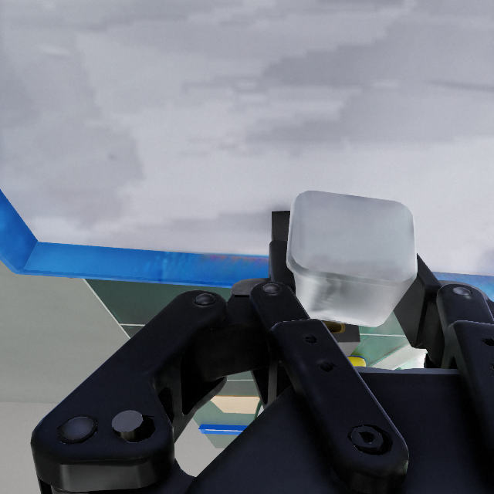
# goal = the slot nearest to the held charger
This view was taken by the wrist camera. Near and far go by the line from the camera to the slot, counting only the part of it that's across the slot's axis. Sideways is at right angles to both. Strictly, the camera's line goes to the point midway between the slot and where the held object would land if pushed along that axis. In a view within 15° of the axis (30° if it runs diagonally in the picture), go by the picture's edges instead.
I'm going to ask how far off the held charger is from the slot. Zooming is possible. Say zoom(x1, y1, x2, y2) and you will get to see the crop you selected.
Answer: zoom(260, 230, 390, 360)
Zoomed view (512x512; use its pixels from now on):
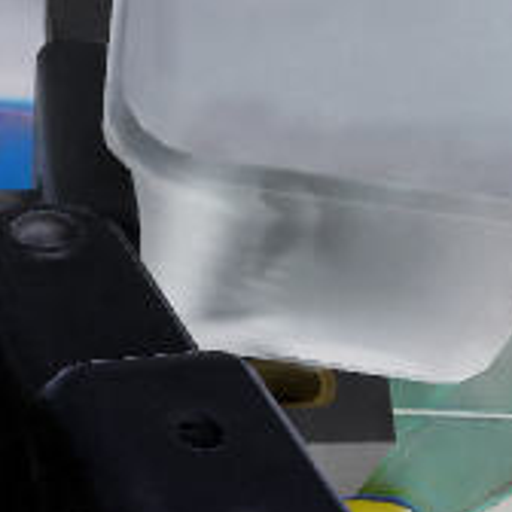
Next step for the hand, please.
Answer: Tilt the held charger's back end 3° toward the camera, pivoting on its leading end. Shift the held charger 0.7 mm right. Then guide it straight in.
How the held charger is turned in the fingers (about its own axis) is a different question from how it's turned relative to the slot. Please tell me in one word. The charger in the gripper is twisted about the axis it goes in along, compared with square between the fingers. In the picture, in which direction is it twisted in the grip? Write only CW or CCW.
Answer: CW
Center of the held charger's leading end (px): (230, 353)
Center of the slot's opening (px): (224, 385)
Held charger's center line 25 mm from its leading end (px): (263, 278)
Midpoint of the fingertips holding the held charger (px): (299, 131)
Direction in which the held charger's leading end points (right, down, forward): [0.00, 0.45, 0.89]
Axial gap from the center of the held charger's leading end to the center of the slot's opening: 14.8 mm
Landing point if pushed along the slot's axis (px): (218, 385)
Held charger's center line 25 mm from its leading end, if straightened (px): (254, 287)
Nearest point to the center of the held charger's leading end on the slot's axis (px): (236, 353)
